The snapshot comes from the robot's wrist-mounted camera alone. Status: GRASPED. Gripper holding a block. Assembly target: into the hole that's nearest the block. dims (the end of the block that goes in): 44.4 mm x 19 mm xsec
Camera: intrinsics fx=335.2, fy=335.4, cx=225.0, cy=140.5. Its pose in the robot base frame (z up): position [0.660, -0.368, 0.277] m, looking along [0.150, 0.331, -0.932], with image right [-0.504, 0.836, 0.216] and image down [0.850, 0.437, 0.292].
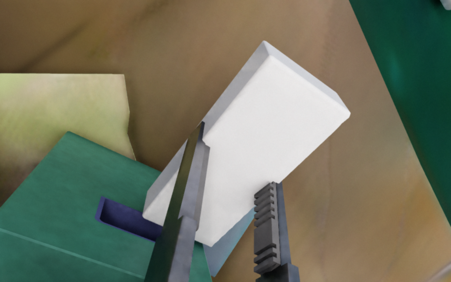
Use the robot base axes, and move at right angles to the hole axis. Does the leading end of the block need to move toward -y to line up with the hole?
yes
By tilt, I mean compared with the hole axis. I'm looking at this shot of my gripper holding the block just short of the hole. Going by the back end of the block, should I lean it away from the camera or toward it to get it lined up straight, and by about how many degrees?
Away from the camera, 18°
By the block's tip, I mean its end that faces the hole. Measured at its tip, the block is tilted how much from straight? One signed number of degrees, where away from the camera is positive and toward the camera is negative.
+18°
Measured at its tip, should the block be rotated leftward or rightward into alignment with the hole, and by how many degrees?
Rightward, 8°
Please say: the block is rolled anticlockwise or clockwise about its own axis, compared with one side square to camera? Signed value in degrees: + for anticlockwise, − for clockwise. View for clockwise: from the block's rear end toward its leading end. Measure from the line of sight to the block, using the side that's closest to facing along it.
27
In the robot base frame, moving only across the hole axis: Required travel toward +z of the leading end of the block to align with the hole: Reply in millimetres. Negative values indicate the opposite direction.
8
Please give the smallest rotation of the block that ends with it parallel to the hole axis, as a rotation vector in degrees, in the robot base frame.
[0, -20, 2]
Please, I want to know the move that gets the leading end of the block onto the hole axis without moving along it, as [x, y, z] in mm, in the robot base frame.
[0.0, -16.7, 7.7]
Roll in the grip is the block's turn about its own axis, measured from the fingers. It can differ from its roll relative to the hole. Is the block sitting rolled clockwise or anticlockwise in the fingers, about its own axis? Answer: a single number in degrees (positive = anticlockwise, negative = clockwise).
1
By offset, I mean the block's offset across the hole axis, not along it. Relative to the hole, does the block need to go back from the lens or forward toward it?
Forward toward the lens, 12 mm.
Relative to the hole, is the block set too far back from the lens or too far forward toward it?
Too far back from the lens, 12 mm.
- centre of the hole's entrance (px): (146, 226)
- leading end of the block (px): (178, 220)
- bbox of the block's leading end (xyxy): [140, 193, 211, 248]
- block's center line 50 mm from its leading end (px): (230, 162)
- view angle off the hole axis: 63°
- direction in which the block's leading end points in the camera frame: [-0.58, 0.68, 0.44]
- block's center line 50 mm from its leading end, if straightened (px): (223, 145)
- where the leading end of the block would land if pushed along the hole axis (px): (173, 229)
